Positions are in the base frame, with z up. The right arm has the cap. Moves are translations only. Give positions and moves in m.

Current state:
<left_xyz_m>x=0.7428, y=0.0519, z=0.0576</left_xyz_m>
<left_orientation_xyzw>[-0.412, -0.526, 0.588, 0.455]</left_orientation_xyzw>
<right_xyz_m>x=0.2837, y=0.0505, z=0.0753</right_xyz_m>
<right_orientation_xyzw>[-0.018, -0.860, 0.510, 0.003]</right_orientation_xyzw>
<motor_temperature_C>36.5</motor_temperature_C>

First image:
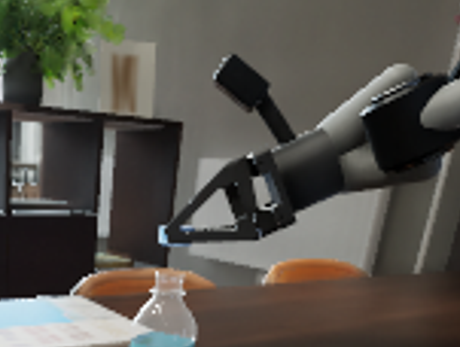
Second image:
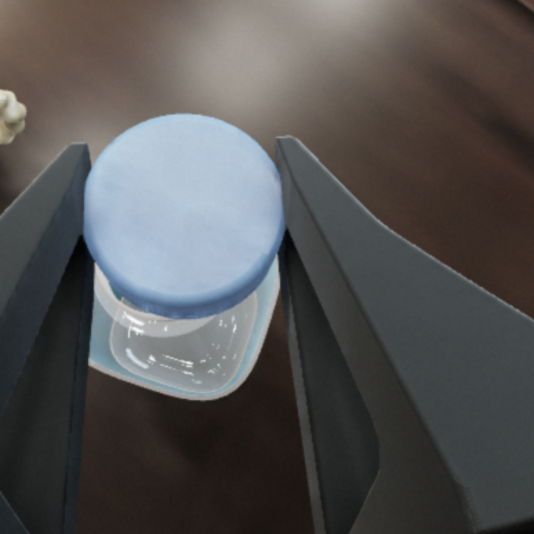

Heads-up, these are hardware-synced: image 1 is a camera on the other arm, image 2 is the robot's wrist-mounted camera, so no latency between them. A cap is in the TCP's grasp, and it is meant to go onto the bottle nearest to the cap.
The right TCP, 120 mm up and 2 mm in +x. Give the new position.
x=0.2857, y=0.0505, z=0.1953

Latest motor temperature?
36.5 C
